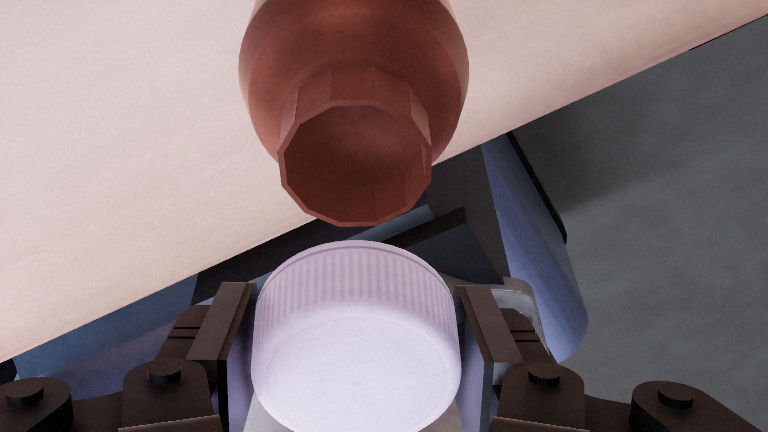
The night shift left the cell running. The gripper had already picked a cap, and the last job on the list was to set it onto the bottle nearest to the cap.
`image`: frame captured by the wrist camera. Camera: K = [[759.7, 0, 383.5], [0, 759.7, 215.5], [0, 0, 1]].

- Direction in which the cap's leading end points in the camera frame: [-0.02, -0.59, 0.81]
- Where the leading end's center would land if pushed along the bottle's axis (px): [356, 224]
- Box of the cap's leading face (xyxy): [256, 236, 453, 381]
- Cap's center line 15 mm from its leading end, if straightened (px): [355, 369]
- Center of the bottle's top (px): [355, 167]
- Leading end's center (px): [355, 314]
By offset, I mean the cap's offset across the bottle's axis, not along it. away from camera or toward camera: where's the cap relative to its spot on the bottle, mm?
away from camera, 16.7 mm
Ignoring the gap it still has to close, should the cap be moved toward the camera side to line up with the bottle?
Yes
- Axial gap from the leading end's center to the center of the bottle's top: 30.5 mm
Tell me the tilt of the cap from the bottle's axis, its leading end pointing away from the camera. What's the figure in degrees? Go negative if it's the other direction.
2
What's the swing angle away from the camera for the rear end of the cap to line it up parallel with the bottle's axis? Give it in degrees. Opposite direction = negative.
2
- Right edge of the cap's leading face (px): [453, 314]
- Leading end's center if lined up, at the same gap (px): [354, 254]
